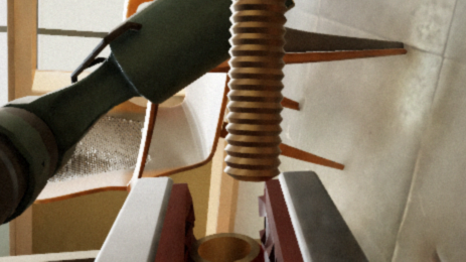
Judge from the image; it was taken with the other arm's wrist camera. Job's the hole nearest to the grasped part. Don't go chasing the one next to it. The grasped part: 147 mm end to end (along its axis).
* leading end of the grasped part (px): (252, 179)
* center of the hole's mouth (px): (224, 249)
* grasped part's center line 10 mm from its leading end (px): (255, 89)
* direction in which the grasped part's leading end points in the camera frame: [-0.04, 1.00, 0.04]
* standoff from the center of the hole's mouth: 10.4 mm
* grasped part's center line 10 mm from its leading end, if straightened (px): (249, 90)
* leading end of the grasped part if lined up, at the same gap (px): (220, 169)
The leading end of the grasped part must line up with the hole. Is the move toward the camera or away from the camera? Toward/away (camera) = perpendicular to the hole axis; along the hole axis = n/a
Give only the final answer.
away
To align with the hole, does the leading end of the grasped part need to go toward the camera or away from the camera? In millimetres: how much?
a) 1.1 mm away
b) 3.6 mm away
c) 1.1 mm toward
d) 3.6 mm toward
b
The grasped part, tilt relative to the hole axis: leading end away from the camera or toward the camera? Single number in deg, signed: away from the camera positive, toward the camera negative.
-11.6
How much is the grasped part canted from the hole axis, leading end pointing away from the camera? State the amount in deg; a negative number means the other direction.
-11.6
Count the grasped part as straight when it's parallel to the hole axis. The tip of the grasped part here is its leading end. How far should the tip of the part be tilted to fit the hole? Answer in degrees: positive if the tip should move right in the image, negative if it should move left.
+4.4°
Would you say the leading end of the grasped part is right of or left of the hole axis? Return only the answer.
right
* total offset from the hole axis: 5.0 mm
